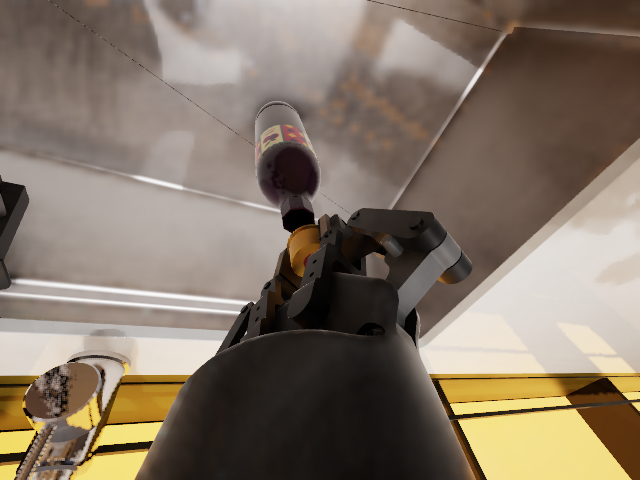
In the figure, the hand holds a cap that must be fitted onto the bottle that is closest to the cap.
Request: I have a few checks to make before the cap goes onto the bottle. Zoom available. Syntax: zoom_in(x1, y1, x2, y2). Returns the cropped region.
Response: zoom_in(240, 180, 340, 280)
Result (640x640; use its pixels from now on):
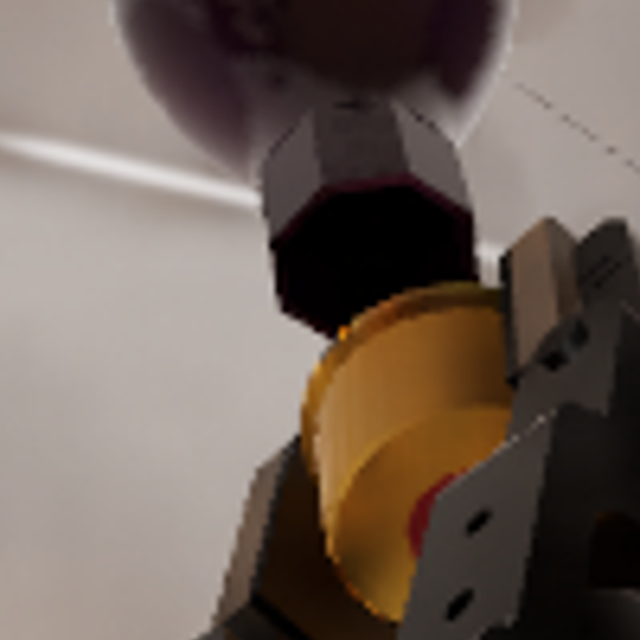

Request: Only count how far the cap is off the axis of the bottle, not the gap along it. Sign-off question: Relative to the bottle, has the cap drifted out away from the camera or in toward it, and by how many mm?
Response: Out away from the camera, 2.6 mm

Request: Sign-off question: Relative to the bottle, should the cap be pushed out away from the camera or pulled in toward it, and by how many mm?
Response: In toward the camera, 2.6 mm

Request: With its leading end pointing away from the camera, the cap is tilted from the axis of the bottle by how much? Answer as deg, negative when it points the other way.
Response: 9

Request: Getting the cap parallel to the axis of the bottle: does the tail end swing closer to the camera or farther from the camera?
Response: farther
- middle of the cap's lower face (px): (452, 417)
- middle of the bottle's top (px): (376, 263)
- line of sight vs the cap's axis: 34°
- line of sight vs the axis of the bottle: 37°
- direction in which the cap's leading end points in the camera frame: [-0.15, -0.52, 0.84]
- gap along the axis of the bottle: 26.4 mm
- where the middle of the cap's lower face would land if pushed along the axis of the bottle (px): (418, 272)
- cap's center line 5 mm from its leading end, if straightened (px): (459, 448)
